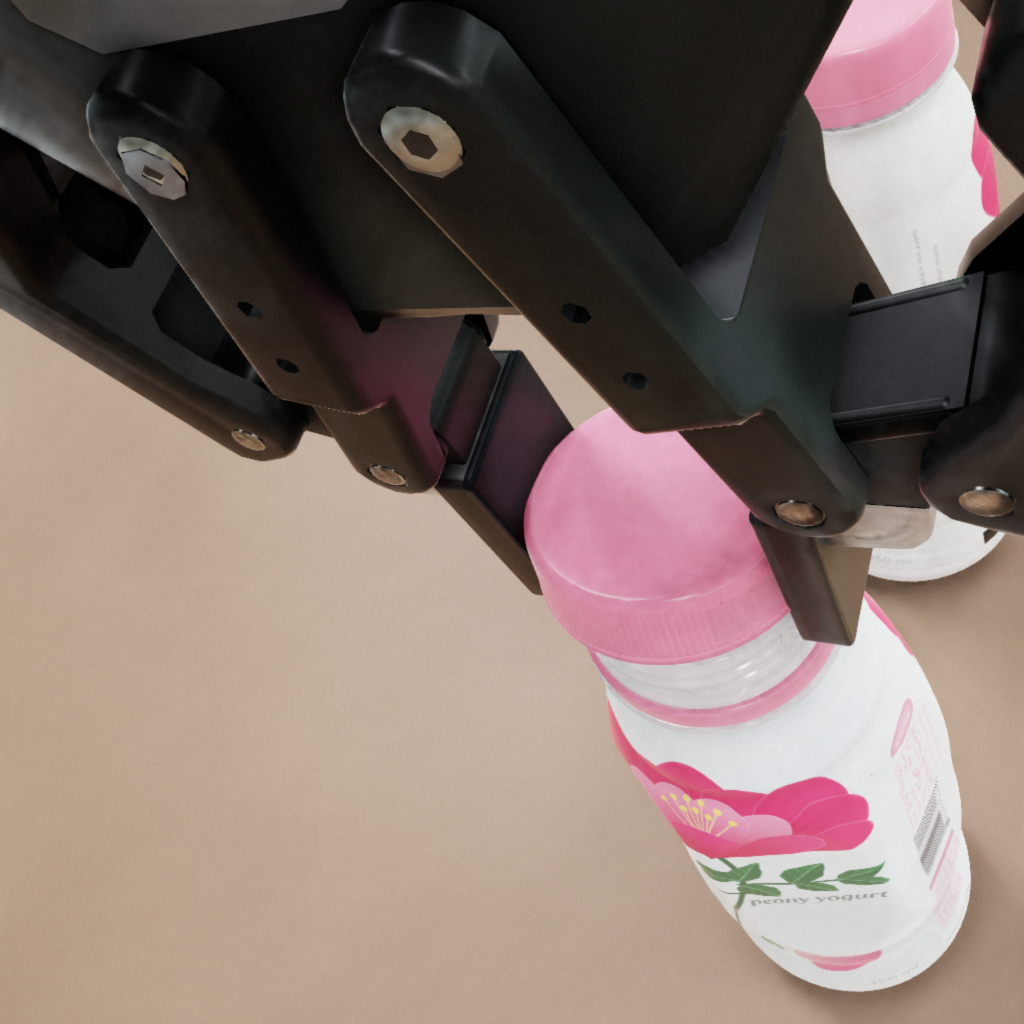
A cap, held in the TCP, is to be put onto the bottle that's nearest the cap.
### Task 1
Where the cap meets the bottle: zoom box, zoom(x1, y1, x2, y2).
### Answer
zoom(540, 370, 950, 780)
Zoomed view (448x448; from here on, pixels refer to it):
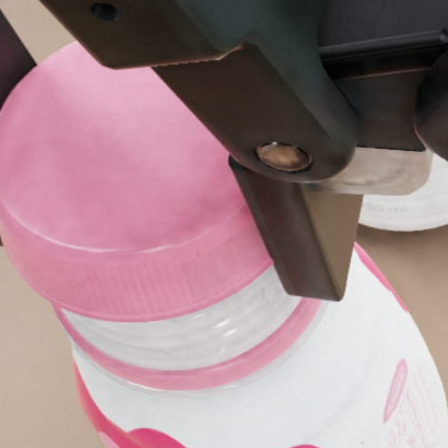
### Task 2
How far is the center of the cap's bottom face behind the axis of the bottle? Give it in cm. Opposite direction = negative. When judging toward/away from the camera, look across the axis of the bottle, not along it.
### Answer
0.01
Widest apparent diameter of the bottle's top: 261 px
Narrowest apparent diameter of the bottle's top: 220 px
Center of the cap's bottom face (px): (149, 186)
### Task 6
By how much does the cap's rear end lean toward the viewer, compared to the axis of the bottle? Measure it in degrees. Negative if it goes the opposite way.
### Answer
-7
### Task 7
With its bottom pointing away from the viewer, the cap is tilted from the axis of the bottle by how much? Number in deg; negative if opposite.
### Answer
-7
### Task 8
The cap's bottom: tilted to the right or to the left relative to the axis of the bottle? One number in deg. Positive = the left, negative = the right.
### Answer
4
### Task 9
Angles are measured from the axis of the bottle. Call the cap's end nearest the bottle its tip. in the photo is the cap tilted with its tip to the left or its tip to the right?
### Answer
left
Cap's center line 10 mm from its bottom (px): (131, 138)
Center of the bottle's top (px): (160, 206)
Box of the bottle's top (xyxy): [37, 97, 293, 327]
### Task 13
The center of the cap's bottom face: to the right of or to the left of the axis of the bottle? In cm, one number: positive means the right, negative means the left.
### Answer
-0.01
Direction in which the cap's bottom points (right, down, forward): [0.33, 0.62, 0.71]
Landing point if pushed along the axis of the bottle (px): (159, 206)
